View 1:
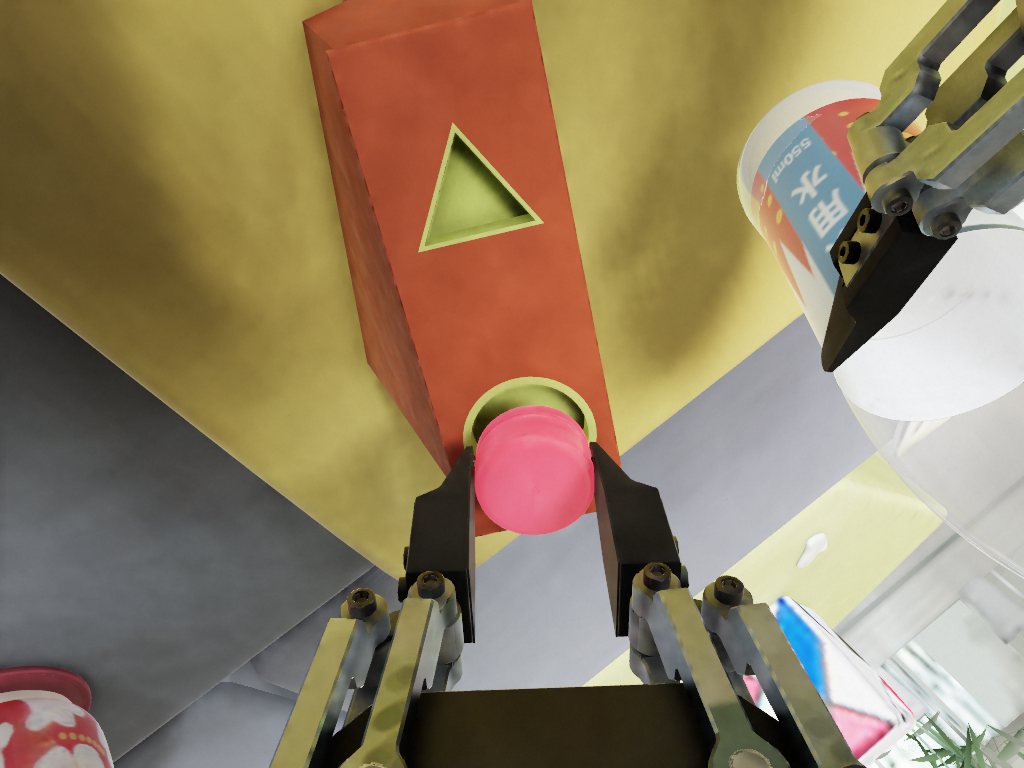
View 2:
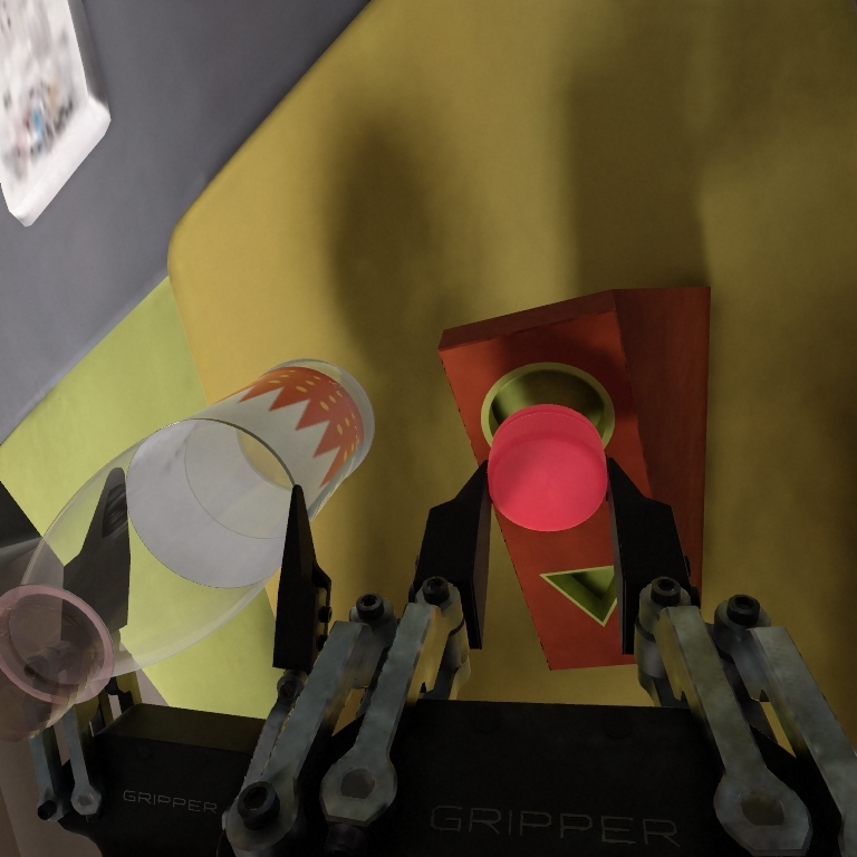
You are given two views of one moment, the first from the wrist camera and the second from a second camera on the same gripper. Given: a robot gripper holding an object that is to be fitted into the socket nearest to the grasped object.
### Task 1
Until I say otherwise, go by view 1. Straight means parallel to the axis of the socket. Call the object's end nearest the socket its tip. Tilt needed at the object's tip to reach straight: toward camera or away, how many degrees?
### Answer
Away, 4°

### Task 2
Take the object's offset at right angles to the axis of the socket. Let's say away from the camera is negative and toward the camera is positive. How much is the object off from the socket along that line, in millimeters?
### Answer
+2 mm

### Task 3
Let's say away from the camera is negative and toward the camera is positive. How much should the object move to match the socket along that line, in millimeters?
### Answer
-2 mm
